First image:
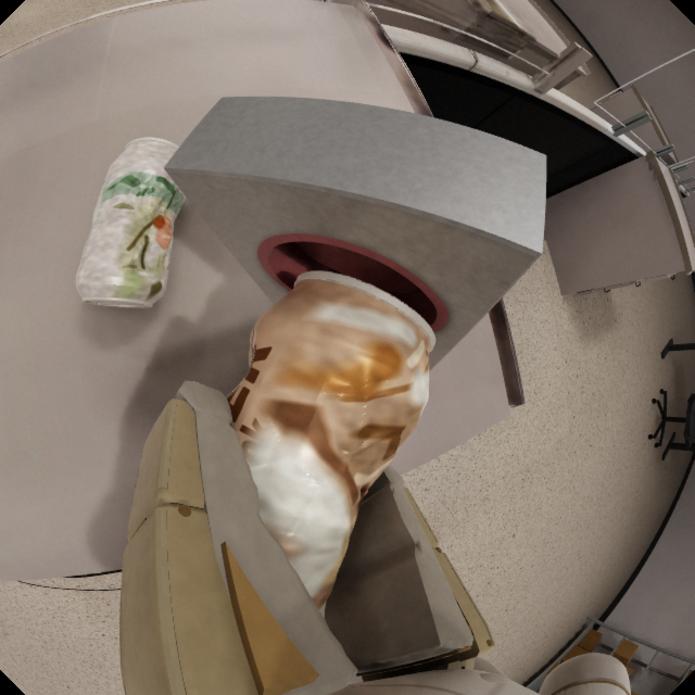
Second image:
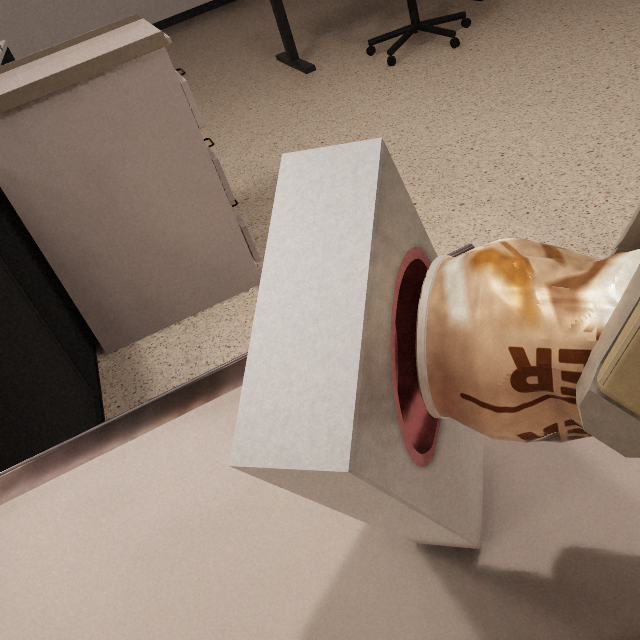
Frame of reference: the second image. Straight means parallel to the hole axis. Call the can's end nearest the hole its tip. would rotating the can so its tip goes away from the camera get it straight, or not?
no
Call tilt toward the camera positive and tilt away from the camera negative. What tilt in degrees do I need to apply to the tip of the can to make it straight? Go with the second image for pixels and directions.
+3°
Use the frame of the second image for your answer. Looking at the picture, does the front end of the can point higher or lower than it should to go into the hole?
higher
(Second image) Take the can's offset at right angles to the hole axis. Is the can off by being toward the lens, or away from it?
Away from the lens, 5.0 mm.
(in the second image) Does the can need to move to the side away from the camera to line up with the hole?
No
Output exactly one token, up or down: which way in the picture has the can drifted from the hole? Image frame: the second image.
up
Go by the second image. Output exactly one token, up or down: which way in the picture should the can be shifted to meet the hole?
down
